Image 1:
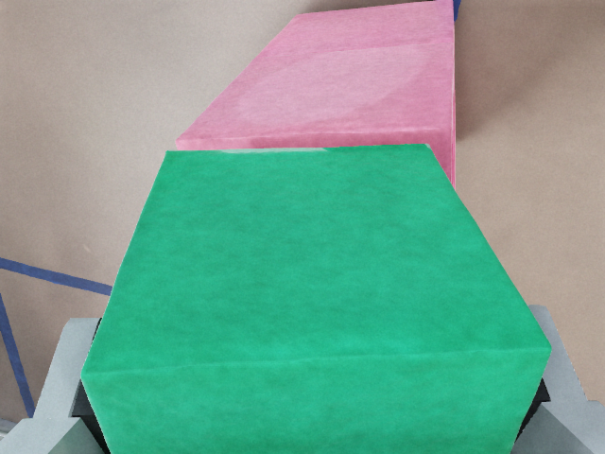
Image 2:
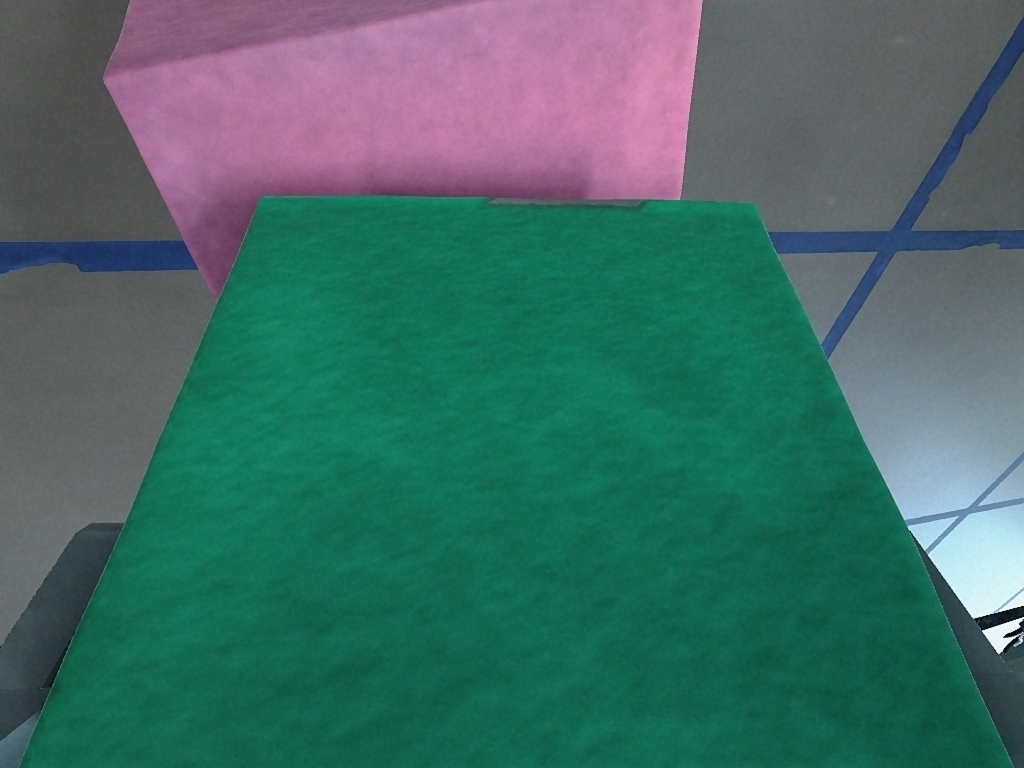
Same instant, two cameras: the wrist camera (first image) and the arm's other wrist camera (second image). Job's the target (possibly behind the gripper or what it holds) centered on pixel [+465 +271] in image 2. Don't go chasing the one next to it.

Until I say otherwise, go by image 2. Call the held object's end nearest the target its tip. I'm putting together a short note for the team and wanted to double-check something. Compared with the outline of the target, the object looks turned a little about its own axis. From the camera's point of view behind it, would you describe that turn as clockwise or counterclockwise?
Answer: Clockwise

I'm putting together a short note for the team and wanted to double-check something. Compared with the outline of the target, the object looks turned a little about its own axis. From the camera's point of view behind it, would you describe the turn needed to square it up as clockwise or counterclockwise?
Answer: Counterclockwise

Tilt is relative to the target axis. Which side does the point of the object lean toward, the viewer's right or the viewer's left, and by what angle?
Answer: The viewer's right, 14°

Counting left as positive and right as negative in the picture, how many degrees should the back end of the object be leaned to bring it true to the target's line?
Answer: -14°

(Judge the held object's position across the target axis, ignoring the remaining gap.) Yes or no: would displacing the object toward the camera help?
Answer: Yes

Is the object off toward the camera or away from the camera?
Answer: away from the camera
